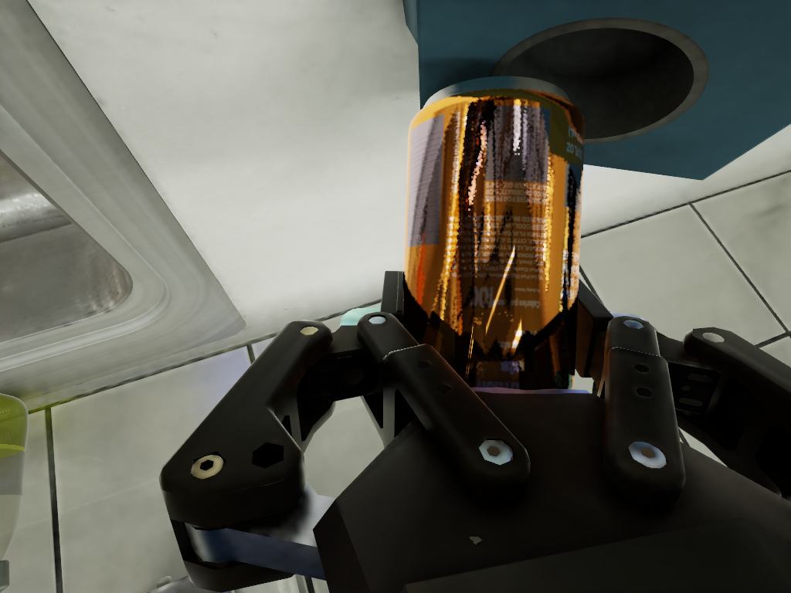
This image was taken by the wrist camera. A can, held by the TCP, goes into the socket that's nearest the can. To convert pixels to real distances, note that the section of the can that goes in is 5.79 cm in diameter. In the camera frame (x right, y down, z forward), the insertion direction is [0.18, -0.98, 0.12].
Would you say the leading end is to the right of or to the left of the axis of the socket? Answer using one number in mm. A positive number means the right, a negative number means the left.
-29
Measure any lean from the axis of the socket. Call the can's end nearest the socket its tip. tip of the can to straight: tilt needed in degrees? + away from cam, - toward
+9°
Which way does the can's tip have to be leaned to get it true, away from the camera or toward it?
Away
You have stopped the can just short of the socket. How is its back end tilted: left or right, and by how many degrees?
Right, 6°
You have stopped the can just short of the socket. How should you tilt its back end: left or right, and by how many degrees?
Left, 6°
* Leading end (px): (493, 109)
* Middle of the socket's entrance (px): (586, 94)
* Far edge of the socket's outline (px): (572, 139)
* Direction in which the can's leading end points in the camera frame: [0.03, -1.00, -0.01]
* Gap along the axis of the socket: 8 mm
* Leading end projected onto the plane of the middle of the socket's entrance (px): (497, 89)
